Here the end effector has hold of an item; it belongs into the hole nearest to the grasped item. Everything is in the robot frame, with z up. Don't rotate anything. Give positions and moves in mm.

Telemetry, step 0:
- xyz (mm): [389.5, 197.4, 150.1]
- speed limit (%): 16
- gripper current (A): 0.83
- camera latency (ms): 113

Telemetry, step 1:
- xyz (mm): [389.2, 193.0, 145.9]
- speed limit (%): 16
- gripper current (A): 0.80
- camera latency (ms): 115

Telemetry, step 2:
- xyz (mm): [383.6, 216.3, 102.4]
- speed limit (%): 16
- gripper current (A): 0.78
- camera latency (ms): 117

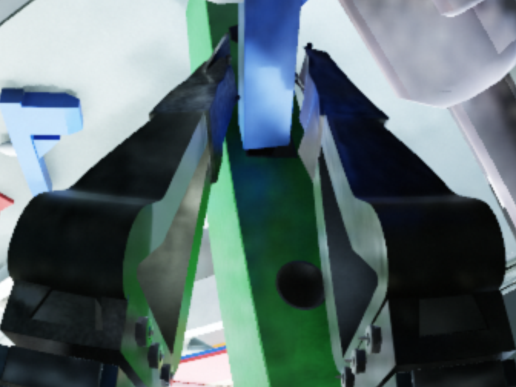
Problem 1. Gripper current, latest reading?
0.78 A
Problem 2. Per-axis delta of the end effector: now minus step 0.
[-5.9, 18.9, -47.7]
